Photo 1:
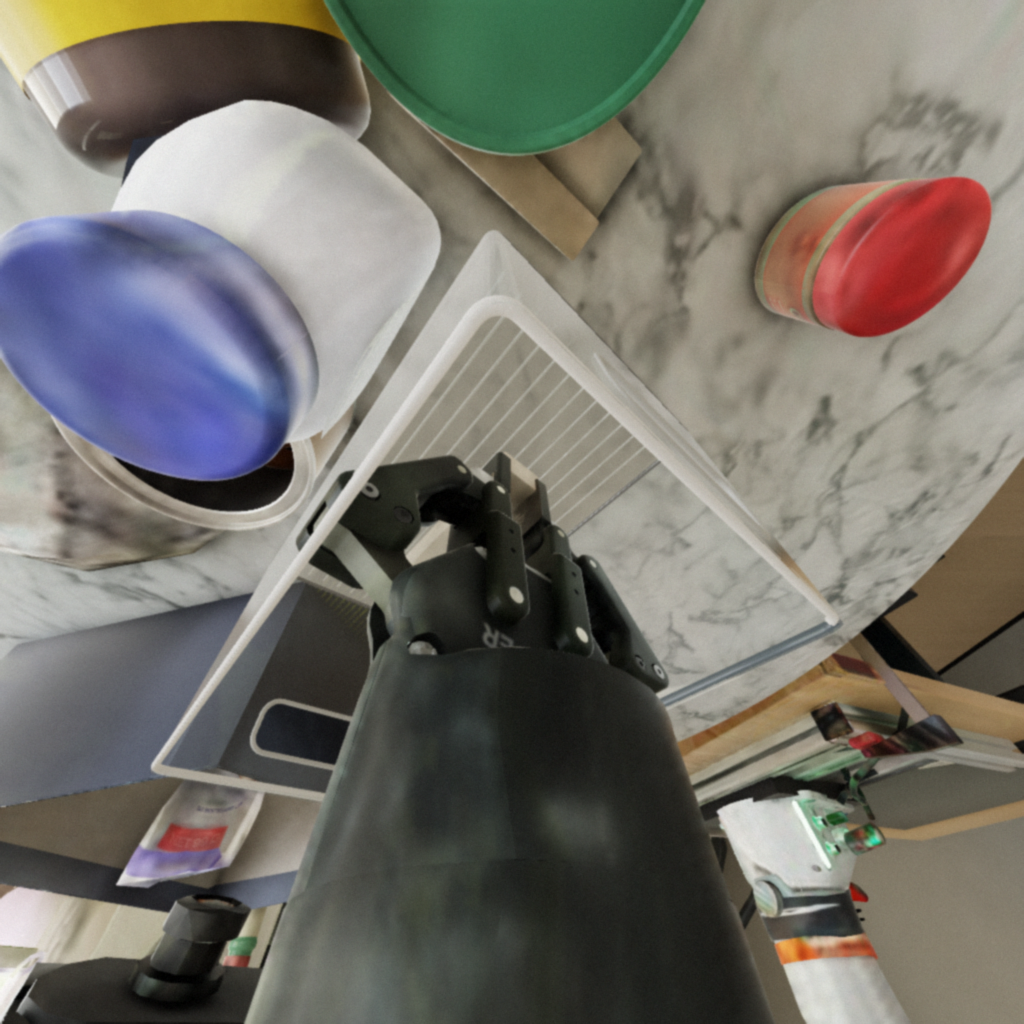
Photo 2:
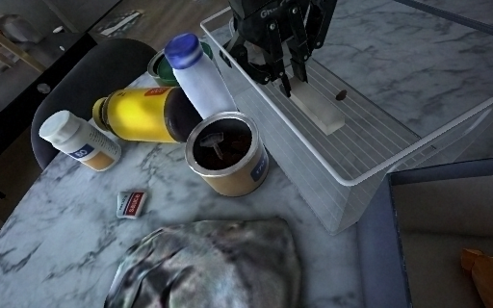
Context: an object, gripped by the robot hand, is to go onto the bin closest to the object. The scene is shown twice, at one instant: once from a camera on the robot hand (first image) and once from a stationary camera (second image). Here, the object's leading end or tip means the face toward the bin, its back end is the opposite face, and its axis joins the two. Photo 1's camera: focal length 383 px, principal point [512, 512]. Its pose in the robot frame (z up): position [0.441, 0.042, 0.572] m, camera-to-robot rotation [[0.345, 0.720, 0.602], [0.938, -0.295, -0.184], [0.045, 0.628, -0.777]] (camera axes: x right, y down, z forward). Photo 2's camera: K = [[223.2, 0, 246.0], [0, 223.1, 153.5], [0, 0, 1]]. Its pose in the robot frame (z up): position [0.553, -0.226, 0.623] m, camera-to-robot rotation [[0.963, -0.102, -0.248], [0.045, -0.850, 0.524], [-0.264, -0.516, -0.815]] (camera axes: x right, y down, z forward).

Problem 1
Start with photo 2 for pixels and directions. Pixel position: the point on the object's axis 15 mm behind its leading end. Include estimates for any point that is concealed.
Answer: [310, 99]
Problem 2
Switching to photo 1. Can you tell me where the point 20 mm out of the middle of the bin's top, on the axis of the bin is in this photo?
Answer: [456, 528]
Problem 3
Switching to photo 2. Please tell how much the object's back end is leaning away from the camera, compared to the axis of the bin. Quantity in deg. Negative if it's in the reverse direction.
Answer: -1
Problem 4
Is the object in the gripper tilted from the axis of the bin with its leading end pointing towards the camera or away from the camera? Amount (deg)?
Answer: away, 1 deg
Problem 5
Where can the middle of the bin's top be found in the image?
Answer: [315, 122]
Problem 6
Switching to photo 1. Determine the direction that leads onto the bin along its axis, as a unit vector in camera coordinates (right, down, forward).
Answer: [-0.04, -0.63, 0.78]
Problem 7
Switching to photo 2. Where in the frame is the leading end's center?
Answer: [311, 107]
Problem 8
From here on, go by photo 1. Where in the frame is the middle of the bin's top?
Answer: [458, 507]
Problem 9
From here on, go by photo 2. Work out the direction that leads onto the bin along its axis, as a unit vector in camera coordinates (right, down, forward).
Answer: [0.26, 0.52, 0.81]
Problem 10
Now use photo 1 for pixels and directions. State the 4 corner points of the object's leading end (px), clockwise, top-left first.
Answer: [505, 450], [538, 476], [436, 574], [405, 555]
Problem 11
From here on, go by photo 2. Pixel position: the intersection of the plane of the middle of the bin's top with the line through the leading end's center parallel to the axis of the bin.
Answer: [312, 117]
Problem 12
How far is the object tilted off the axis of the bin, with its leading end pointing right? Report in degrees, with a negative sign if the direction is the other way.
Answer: 5
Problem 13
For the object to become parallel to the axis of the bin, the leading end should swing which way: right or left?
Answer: left
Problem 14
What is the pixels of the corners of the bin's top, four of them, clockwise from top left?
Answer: [230, 97], [306, 53], [454, 161], [331, 237]
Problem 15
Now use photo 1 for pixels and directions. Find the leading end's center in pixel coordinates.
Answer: [467, 519]
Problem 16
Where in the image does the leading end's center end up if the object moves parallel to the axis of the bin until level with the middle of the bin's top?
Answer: [468, 498]
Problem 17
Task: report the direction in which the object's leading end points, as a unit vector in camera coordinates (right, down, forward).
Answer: [0.00, -0.57, 0.82]
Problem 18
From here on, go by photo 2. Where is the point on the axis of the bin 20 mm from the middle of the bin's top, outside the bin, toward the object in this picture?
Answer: [315, 111]
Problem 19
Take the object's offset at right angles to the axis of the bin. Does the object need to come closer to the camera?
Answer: Yes.
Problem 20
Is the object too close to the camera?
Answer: No.
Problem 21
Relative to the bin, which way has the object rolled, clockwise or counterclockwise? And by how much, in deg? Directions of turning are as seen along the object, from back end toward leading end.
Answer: clockwise, 1 deg
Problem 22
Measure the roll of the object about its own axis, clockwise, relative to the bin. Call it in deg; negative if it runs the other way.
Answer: 1
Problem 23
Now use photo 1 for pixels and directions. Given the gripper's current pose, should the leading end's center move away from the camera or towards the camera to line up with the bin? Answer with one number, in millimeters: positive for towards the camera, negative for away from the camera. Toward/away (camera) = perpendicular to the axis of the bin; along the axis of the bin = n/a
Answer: -7.5
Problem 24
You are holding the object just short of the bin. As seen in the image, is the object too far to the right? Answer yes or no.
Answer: Yes
